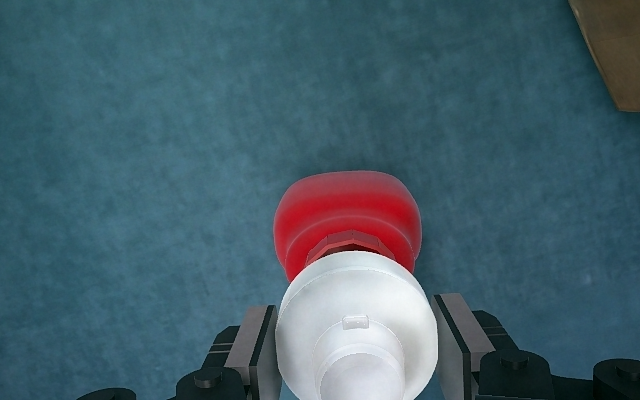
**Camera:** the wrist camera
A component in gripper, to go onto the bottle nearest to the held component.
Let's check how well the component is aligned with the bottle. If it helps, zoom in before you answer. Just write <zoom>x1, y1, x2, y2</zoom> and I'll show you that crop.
<zoom>150, 120, 430, 400</zoom>
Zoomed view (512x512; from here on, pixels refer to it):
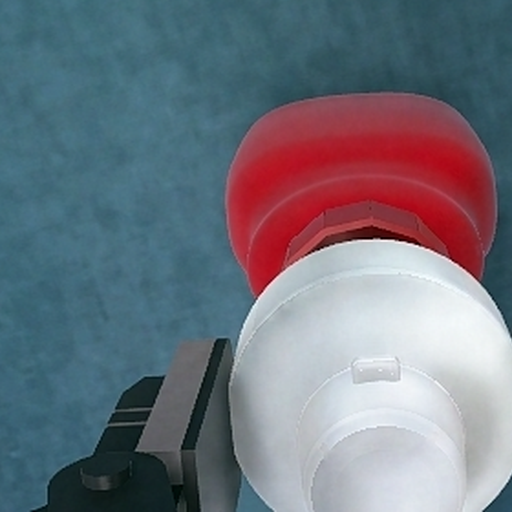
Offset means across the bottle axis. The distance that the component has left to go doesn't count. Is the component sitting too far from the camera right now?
No
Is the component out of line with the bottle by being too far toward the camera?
Yes
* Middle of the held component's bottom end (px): (373, 371)
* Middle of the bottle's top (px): (368, 309)
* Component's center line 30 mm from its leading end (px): (383, 471)
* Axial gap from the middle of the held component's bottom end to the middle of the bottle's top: 43.2 mm
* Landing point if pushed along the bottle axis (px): (367, 278)
